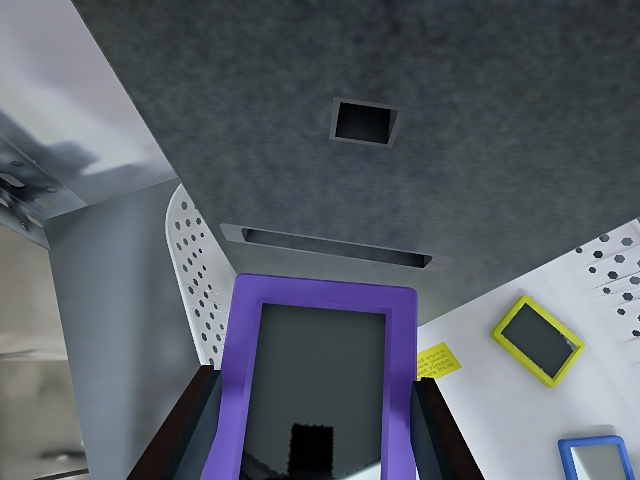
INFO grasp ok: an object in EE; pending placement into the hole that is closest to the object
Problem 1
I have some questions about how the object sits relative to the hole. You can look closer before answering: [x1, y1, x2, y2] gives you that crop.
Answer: [210, 120, 570, 480]
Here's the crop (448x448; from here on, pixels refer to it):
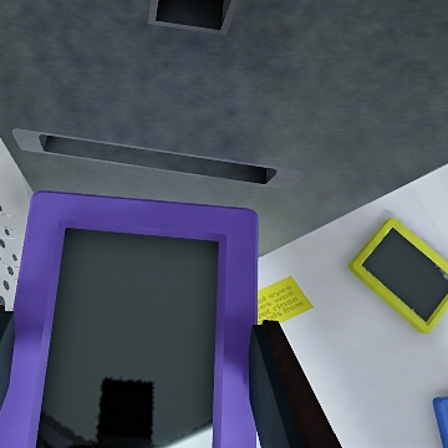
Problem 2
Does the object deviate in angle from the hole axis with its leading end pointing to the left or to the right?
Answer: Left
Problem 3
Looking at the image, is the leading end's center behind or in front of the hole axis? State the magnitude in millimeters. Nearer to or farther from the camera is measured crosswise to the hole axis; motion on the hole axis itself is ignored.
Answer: Behind, 9 mm
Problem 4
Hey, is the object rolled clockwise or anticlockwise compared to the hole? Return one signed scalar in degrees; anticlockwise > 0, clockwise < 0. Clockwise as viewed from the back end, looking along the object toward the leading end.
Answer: 2
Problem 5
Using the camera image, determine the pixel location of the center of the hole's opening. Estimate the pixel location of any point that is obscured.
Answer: (156, 160)
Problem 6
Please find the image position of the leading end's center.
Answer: (144, 201)
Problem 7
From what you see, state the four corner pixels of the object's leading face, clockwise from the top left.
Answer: (31, 186), (259, 206), (249, 216), (39, 197)
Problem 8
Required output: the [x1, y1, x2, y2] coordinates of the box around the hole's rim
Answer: [36, 133, 280, 184]
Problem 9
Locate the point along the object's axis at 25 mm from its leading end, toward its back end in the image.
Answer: (137, 282)
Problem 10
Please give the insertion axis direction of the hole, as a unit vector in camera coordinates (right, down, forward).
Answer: [0.14, -0.93, 0.34]
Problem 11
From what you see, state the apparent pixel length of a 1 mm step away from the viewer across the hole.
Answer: 1.0
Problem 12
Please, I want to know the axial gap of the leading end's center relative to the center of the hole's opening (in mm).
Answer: 12 mm
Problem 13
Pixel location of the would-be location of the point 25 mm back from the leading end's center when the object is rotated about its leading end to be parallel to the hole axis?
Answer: (133, 281)
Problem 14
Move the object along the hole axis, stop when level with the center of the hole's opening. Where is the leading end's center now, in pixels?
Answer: (149, 167)
